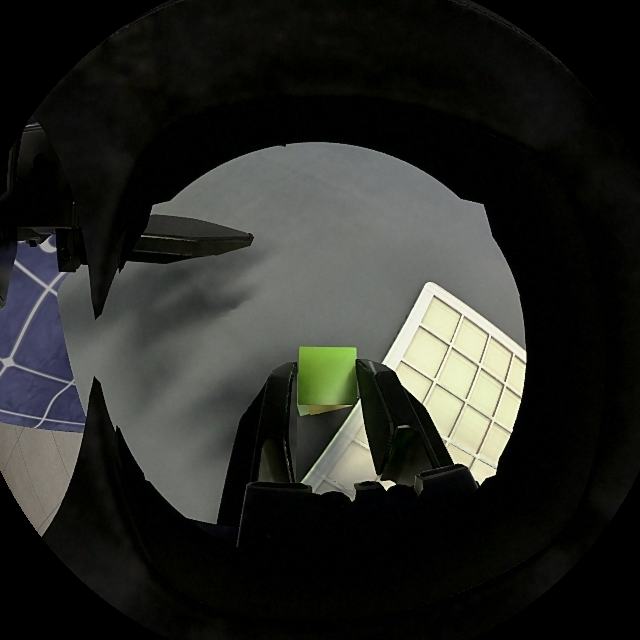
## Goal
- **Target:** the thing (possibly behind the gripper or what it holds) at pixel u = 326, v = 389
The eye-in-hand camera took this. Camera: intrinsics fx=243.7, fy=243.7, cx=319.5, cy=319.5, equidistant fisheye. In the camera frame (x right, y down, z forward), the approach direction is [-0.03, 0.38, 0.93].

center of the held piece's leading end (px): [327, 376]
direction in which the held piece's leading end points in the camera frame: [-0.04, 0.34, 0.94]
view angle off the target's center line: 7°

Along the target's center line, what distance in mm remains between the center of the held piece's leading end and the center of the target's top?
Can't tell exactly when looking along the axis: about 29 to 45 mm. A look from the side would help.
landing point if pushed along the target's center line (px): [324, 385]

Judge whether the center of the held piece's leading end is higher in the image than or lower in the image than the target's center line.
higher

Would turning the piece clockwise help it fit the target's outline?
No.

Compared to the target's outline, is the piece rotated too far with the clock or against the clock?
with

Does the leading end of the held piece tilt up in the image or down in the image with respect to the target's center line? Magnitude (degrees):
Can't tell exactly from this view: probably between 23° up and 22° down. I'd look again from closer, or from another side.

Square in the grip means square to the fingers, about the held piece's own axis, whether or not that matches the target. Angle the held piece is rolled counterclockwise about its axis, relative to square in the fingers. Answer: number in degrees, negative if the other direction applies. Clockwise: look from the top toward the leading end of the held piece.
-1

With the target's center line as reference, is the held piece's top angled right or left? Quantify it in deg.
Unclear from this view: probably between 29° left and 15° right. A closer look or another angle would help.
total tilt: 2°
